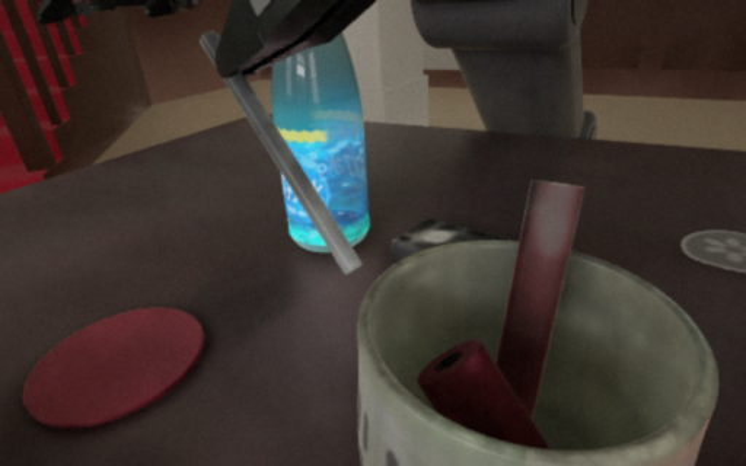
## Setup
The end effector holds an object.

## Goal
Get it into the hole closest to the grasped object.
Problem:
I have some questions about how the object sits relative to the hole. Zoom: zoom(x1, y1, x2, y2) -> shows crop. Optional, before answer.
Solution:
zoom(250, 130, 520, 400)
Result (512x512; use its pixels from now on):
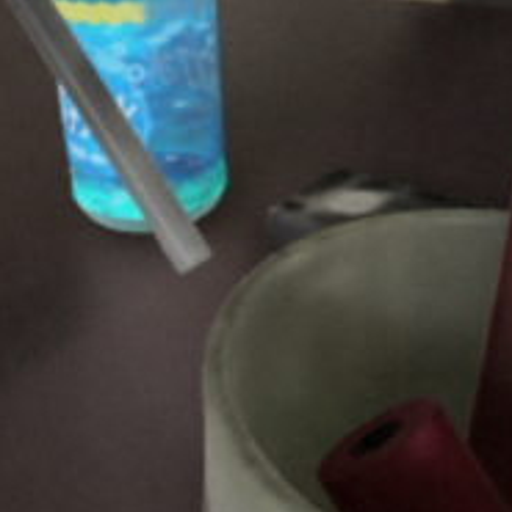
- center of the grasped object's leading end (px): x=197, y=265
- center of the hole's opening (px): x=376, y=437
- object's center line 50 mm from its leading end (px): x=42, y=19
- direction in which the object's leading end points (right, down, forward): [0.53, 0.84, -0.06]

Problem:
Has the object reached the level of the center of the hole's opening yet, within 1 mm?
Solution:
no
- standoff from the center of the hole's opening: 40.2 mm
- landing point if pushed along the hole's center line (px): x=328, y=470
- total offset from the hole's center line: 9.6 mm
